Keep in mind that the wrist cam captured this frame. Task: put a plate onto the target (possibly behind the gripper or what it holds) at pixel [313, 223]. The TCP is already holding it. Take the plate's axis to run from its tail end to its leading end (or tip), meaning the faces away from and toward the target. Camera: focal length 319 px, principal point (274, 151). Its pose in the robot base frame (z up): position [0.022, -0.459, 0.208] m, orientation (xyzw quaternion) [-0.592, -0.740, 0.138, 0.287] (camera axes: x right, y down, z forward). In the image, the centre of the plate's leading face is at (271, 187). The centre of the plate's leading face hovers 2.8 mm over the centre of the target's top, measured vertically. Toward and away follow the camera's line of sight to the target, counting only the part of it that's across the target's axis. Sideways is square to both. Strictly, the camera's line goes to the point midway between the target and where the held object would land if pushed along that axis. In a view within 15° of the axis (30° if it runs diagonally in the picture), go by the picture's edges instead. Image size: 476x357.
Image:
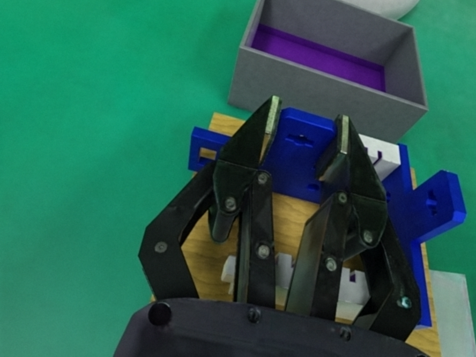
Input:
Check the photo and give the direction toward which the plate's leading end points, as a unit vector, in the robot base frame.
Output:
[0.01, 0.00, -1.00]
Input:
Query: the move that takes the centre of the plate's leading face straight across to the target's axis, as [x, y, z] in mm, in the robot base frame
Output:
[14.8, 28.4, 0.0]
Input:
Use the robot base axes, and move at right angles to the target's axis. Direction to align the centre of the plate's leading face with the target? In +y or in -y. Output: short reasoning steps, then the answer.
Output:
Move right ≈ 32.0 mm, along [0.45, 0.89, 0.00]
Move away from the camera ≈ -0.4 mm, along [-0.89, 0.45, 0.00]
y: 32.0 × 0.89 + -0.4 × 0.45 = 28.3 mm
Answer: +y
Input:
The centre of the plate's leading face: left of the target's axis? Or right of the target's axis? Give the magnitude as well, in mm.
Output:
left, 32.0 mm
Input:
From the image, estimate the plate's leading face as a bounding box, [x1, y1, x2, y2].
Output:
[187, 161, 348, 212]
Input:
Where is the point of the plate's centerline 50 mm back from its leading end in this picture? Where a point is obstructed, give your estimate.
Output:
(299, 139)
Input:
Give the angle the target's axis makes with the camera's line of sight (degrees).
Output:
31 degrees
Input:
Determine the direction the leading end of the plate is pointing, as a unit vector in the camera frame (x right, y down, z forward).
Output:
[-0.27, 0.55, 0.79]
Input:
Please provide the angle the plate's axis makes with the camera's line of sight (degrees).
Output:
31 degrees
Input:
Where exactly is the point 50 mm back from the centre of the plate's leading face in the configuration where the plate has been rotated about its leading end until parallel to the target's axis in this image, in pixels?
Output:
(298, 139)
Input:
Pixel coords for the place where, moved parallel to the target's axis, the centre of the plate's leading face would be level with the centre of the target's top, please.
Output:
(270, 189)
